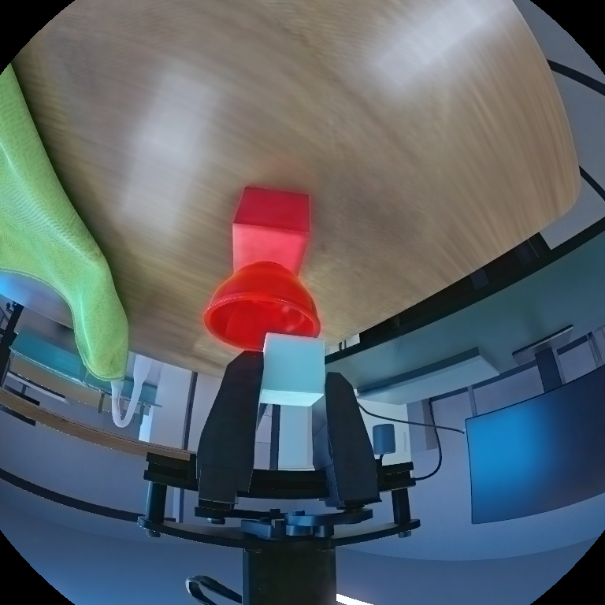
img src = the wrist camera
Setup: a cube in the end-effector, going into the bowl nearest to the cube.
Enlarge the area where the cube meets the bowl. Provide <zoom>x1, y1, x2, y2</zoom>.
<zoom>190, 200, 450, 460</zoom>
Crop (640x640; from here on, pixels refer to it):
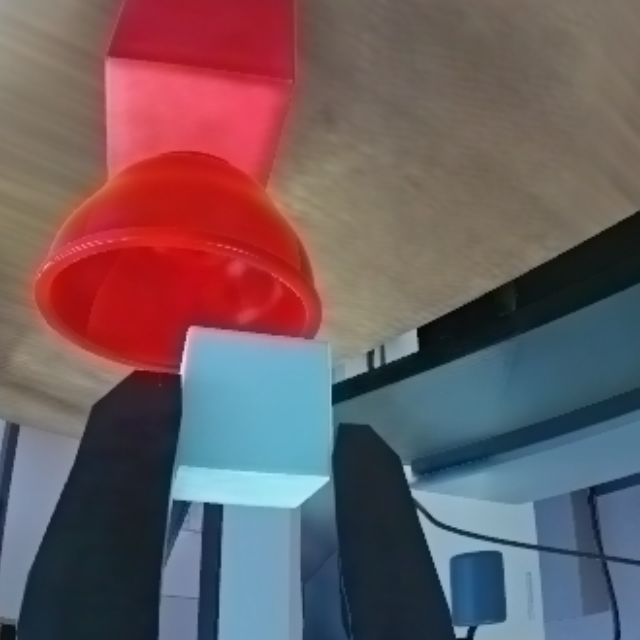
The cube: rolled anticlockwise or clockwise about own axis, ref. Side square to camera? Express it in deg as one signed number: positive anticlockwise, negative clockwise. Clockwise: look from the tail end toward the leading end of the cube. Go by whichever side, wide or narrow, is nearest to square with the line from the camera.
-9
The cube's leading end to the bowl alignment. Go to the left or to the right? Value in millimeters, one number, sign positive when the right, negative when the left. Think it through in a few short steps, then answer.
Leading end at (248,361), bowl at (176,320)
Gap along the axis ≈ 2.2 mm
Pushed straight in, it lands at (249,349)
Its miss has a component of 74.7 px to the right
Scale that way ≈ 5.93 px/mm
Offset = 74.7 / 5.93 = 12.6 mm
=> -12.6
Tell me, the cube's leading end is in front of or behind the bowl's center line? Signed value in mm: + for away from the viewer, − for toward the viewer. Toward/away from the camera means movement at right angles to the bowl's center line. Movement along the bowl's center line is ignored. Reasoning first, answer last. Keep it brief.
Leading end at (248,361), bowl at (176,320)
Gap along the axis ≈ 2.2 mm
Pushed straight in, it lands at (249,349)
Its miss has a component of 24.3 px away from the viewer
Scale that way ≈ 2.57 px/mm
Offset = 24.3 / 2.57 = 9.5 mm
=> 9.5
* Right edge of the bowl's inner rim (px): (306,329)
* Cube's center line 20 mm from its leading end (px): (244,472)
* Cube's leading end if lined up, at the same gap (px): (175,332)
